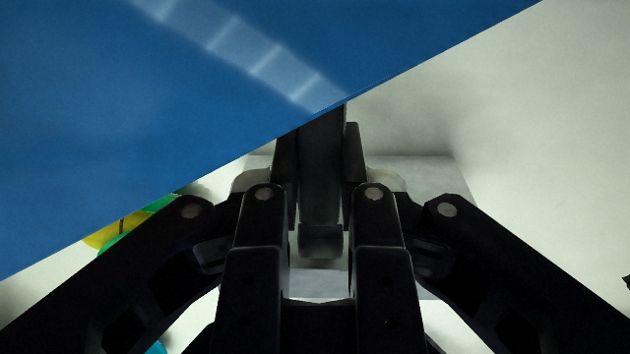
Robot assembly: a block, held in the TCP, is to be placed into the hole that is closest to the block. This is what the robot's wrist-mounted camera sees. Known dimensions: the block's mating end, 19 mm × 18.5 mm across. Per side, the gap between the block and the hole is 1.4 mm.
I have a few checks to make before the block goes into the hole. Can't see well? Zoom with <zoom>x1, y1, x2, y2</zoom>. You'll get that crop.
<zoom>150, 30, 430, 310</zoom>
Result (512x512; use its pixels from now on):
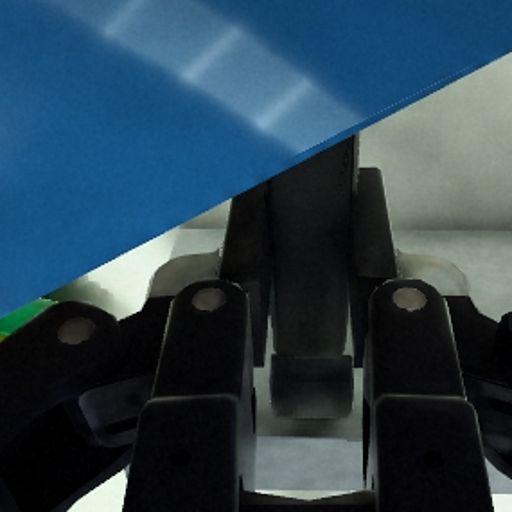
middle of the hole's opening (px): [310, 384]
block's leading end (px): [308, 328]
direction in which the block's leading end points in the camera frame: [0.01, 0.66, 0.75]
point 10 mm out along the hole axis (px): [310, 356]
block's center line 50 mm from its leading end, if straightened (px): [306, 145]
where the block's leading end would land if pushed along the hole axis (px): [308, 367]

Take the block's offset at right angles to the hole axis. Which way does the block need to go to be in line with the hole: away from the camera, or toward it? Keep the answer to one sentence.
It needs to go toward the camera.

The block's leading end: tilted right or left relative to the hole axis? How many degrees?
0°

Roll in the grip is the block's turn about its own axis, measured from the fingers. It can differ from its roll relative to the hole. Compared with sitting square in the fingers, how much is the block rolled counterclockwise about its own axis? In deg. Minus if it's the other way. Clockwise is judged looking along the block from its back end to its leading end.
0

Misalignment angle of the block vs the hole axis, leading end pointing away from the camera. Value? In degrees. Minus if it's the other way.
11

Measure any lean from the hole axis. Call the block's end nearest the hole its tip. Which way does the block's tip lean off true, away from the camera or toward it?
Away
